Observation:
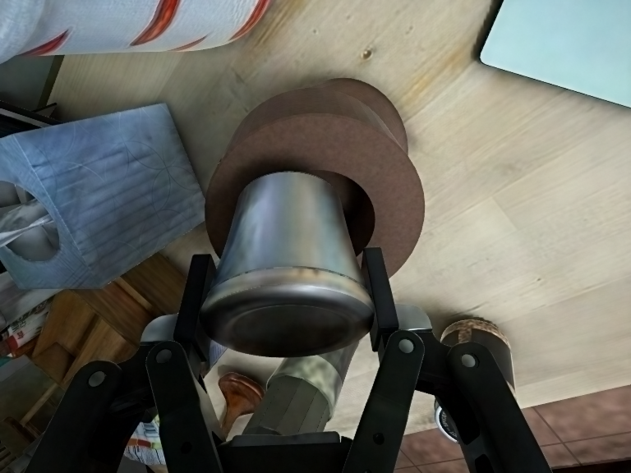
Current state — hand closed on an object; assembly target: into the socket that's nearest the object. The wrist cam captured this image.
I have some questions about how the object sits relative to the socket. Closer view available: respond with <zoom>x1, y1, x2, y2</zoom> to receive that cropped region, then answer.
<zoom>90, 40, 450, 400</zoom>
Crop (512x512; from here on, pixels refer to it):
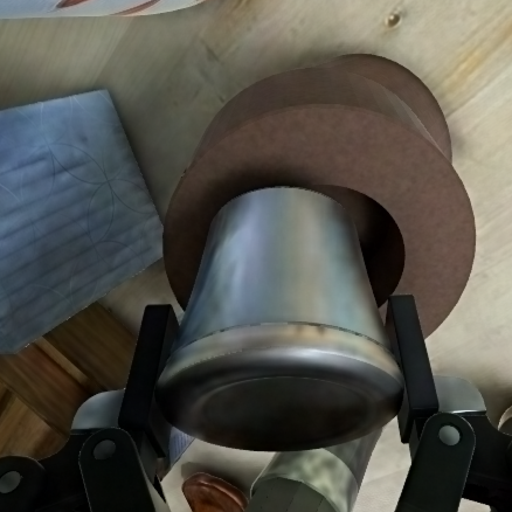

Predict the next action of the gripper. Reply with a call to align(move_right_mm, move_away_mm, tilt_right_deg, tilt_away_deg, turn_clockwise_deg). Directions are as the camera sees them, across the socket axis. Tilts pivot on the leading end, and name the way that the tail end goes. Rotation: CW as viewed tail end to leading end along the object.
align(12.8, 16.7, 0, -21, 0)

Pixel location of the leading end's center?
(283, 239)

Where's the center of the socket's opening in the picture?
(320, 263)

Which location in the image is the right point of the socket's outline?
(404, 261)

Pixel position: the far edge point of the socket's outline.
(320, 330)

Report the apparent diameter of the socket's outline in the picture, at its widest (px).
169

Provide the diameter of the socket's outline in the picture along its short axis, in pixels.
144

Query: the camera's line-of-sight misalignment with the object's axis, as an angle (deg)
49

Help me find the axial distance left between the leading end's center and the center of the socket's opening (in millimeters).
12

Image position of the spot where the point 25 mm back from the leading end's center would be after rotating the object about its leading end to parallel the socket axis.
(281, 280)

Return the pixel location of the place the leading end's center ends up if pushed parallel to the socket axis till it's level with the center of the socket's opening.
(284, 223)
